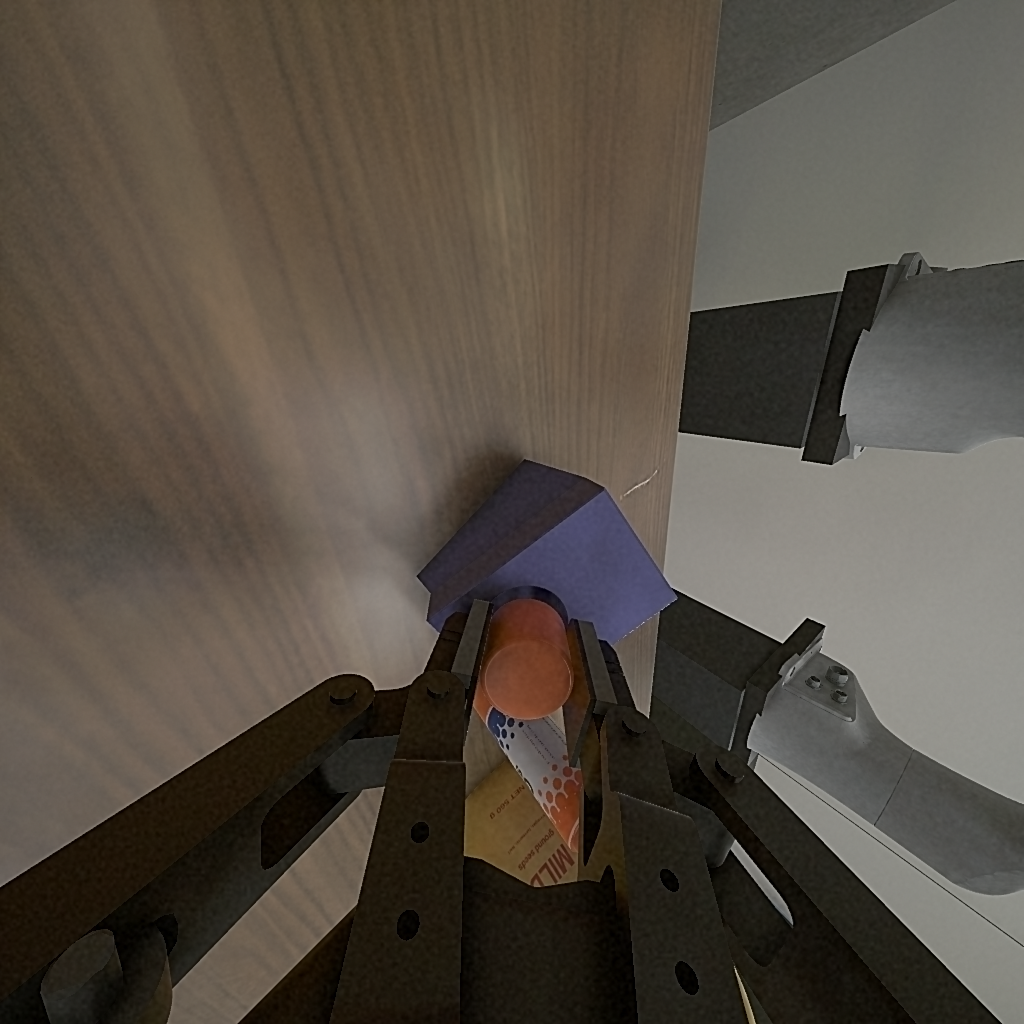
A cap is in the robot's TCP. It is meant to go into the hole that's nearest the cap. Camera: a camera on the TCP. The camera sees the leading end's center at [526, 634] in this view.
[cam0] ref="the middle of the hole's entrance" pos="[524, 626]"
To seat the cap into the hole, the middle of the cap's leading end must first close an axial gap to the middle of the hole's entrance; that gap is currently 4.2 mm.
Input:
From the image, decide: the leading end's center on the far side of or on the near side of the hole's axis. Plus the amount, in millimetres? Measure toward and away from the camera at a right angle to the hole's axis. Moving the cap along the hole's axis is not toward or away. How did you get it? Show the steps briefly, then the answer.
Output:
Leading end at [526, 634], hole at [524, 626]
Gap along the axis ≈ 4.2 mm
Pushed straight in, it lands at [524, 627]
Its miss has a component of 0.8 px to the far side
Scale that way ≈ 2.4 px/mm
Offset = 0.8 / 2.4 = 0.3 mm
Answer: 0.3 mm to the far side

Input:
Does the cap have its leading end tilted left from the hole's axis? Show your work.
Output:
Leading end at [526, 634]
20 mm back along its center line: [526, 670]
If it were straight, that would be at [538, 673]
The difference has a component of 10.3 px left
At about 3.38 px/mm, that's 10.3 / 3.38 = 3.0 mm
Its rear end leans asin(3.0 / 20) = 9° that way, so its leading end points right
Answer: No

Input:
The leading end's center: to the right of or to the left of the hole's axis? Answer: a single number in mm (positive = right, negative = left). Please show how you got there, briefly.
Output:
Leading end at [526, 634], hole at [524, 626]
Gap along the axis ≈ 4.2 mm
Pushed straight in, it lands at [524, 627]
Its miss has a component of 0.7 px left
Scale that way ≈ 2.77 px/mm
Offset = 0.7 / 2.77 = 0.3 mm
Answer: -0.3

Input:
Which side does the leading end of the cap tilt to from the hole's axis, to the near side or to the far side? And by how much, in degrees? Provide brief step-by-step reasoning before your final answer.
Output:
Leading end at [526, 634]
20 mm back along its center line: [526, 670]
If it were straight, that would be at [538, 673]
The difference has a component of 5.8 px to the near side
At about 2.79 px/mm, that's 5.8 / 2.79 = 2.1 mm
Its rear end leans asin(2.1 / 20) = 6° that way, so its leading end points to the far side
Answer: 6 deg to the far side

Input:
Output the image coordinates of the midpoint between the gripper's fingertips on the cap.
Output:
[527, 645]

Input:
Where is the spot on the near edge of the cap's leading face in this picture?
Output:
[516, 599]

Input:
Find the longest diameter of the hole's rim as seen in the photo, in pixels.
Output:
90

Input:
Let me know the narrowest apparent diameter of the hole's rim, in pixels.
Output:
78

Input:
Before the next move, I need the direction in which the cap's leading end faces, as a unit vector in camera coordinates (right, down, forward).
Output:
[0.04, -0.20, 0.98]
